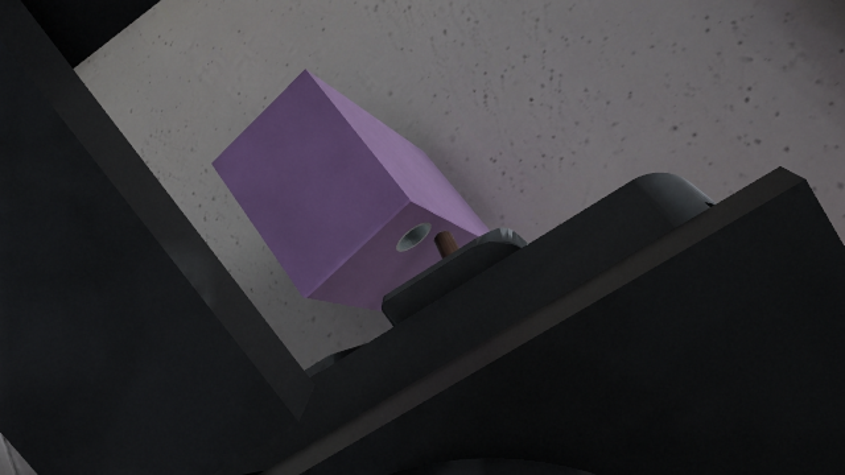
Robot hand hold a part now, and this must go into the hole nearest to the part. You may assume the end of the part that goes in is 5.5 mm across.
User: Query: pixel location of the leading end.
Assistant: (441, 235)
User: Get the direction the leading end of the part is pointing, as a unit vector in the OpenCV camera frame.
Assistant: [-0.39, -0.78, 0.49]
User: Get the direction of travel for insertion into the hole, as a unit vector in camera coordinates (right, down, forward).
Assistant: [-0.58, -0.73, 0.37]
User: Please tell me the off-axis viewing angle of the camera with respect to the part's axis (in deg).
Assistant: 61 degrees
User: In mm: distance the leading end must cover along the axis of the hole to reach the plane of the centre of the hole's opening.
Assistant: 2 mm
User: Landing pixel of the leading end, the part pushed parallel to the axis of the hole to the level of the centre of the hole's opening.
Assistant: (436, 229)
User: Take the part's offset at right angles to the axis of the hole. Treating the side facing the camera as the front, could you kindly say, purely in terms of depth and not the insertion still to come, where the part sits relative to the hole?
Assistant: Behind it
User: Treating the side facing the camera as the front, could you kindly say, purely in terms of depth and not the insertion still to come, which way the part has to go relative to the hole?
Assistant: Toward the front
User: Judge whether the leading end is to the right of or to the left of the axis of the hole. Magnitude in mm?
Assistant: Right, 6 mm
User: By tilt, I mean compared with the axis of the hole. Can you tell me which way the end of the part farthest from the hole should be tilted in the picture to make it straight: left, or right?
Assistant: Right
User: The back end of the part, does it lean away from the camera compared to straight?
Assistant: No
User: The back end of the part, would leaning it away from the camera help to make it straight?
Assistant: Yes
